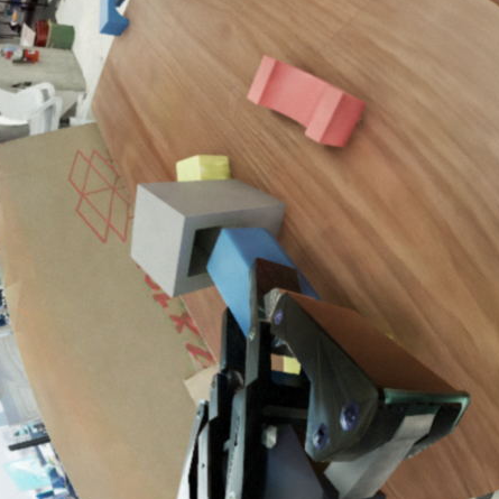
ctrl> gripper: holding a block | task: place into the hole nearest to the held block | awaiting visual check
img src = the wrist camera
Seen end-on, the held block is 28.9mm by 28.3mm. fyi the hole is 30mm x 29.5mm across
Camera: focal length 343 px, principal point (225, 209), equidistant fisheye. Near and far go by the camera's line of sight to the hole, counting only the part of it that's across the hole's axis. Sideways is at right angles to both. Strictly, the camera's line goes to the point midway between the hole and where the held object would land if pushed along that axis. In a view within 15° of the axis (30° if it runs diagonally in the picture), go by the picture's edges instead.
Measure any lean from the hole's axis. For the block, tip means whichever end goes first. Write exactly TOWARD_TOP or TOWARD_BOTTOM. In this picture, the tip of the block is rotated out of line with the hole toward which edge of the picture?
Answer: TOWARD_TOP

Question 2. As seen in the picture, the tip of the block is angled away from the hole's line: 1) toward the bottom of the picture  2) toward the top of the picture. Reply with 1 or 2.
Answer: 2

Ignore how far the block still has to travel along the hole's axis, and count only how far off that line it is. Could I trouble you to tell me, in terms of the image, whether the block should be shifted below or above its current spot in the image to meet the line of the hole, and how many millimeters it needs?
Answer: Below, 8.8 mm
